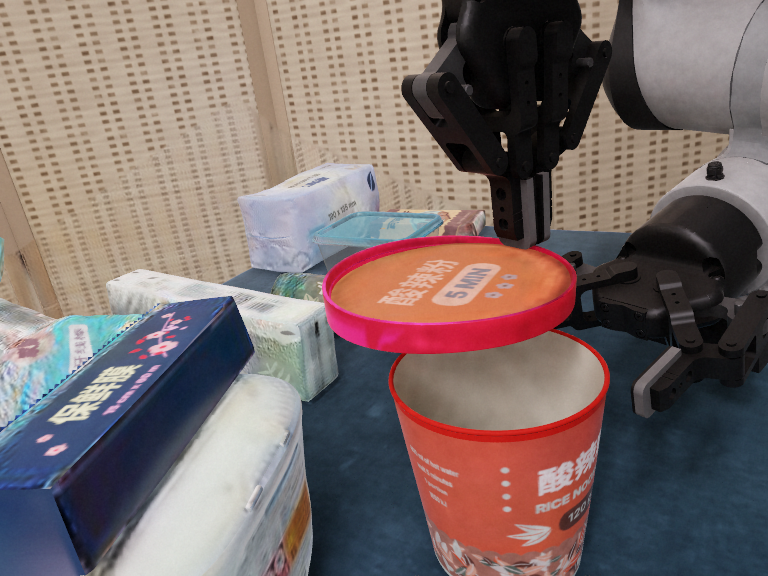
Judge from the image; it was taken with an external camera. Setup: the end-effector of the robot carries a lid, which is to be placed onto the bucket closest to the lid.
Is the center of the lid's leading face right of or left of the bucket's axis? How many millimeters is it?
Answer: Left, 20.9 mm
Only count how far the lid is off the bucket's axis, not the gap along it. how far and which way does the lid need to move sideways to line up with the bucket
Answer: 20.9 mm right
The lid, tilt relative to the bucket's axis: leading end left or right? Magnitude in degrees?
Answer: Right, 1°
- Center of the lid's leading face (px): (447, 299)
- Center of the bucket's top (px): (494, 368)
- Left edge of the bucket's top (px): (386, 374)
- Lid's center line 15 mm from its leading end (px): (444, 271)
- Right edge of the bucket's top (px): (608, 362)
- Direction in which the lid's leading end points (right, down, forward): [0.13, 0.92, 0.36]
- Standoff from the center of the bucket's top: 40.2 mm
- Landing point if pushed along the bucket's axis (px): (453, 371)
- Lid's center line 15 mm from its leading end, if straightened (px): (444, 271)
